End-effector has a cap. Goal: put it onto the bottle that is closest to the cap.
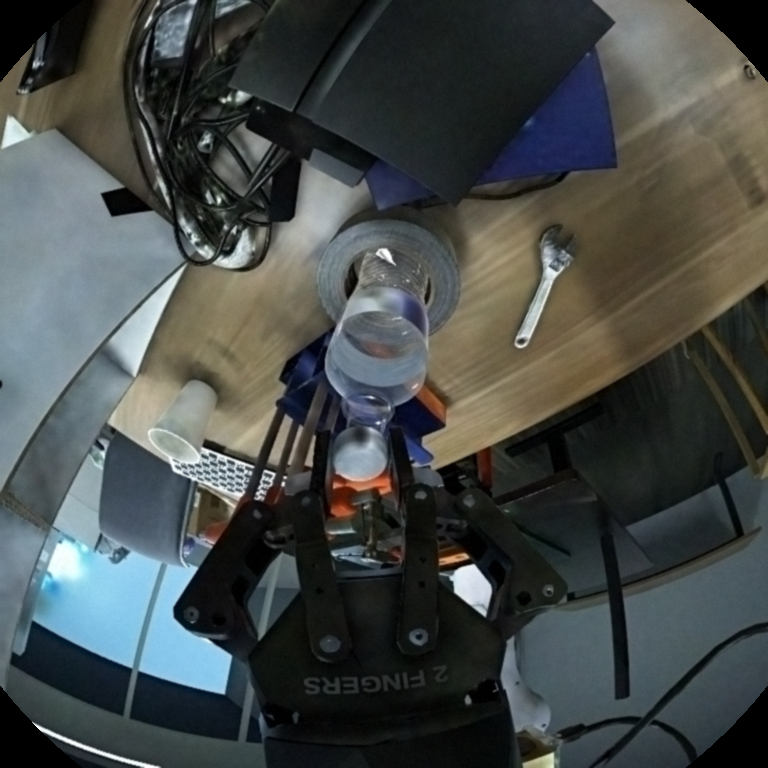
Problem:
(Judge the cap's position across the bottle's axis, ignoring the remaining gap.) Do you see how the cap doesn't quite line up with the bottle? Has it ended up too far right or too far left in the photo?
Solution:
It's ended up too far left.
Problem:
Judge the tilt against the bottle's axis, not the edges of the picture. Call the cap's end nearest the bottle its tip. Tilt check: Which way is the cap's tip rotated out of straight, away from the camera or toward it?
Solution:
The tip is rotated 15.8° away from the camera.
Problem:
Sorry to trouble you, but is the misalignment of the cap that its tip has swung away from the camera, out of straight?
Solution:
Yes
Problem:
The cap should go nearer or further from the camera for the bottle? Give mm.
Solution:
Further, 3.3 mm.
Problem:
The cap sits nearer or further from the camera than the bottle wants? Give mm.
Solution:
Nearer, 3.3 mm.
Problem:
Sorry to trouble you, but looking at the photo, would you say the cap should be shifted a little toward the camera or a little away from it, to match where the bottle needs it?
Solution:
away
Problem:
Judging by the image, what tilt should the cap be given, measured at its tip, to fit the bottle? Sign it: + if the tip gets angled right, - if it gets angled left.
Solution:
8.1°
